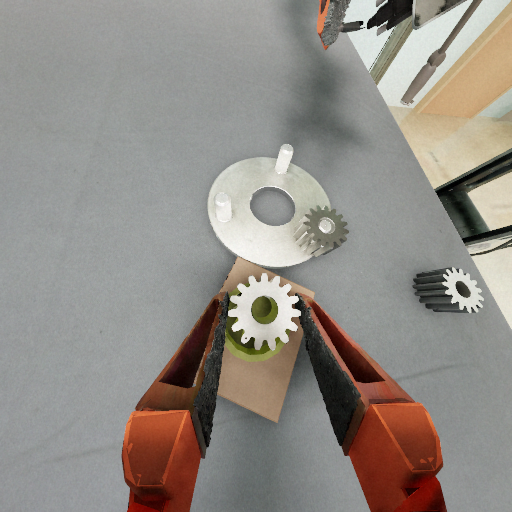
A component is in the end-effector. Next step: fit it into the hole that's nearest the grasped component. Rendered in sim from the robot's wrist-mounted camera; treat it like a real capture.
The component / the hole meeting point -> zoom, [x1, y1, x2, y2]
[200, 240, 360, 400]
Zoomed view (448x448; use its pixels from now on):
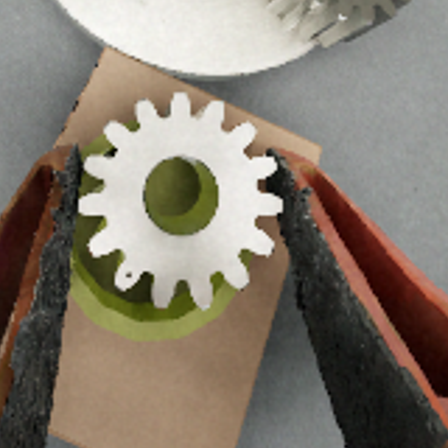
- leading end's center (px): [172, 185]
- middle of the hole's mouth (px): [156, 221]
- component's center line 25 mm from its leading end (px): [181, 194]
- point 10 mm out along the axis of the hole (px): [162, 225]
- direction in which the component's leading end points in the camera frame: [-0.04, 0.26, 0.97]
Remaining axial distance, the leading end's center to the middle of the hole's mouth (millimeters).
Hard to tell from nearly end-on: probably 0 to 9 mm. A look from the side would settle it.
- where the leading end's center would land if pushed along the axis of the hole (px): [170, 185]
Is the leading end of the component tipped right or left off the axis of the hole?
right
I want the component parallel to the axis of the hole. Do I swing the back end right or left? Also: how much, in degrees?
right, 5°
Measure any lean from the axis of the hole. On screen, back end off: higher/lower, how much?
Lower, 3°
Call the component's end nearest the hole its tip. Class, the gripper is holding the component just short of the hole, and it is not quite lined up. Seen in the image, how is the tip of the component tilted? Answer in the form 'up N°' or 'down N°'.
up 3°
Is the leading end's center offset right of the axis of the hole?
yes
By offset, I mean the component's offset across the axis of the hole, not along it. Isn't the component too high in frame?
Yes
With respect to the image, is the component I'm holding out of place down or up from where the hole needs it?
up
